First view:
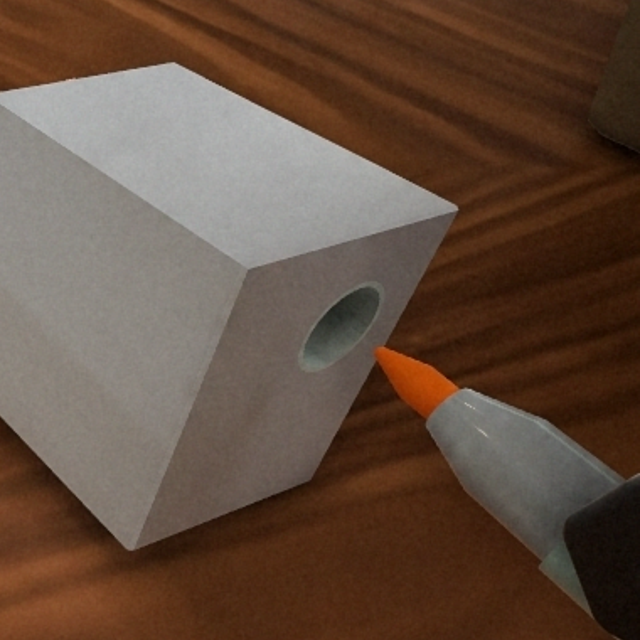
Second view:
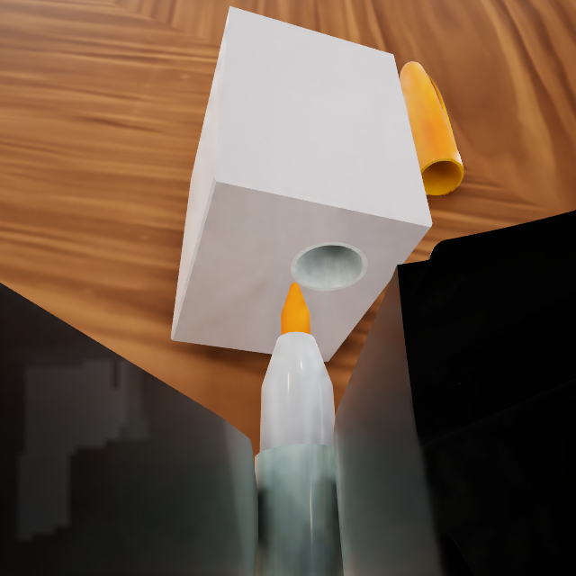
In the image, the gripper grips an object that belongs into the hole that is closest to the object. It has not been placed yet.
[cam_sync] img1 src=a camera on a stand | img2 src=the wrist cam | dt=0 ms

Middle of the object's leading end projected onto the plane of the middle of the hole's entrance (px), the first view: [311, 306]
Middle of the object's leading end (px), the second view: [294, 282]

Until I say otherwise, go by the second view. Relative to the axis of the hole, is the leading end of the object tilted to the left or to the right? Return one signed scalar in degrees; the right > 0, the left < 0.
1
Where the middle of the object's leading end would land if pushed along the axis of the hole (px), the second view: [293, 238]

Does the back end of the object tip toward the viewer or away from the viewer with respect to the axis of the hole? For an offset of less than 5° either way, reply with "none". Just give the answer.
Away
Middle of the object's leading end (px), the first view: [375, 347]
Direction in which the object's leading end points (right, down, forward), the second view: [-0.01, -0.89, 0.45]
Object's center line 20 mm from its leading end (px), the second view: [296, 412]
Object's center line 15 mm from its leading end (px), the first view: [491, 445]
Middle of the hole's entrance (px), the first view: [341, 328]
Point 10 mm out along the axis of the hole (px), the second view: [332, 316]

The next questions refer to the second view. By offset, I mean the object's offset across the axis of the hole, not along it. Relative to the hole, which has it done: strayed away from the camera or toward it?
toward

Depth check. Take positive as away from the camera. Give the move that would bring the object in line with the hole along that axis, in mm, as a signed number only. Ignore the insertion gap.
+8.2
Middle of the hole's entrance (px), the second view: [329, 267]
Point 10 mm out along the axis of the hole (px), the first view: [411, 374]
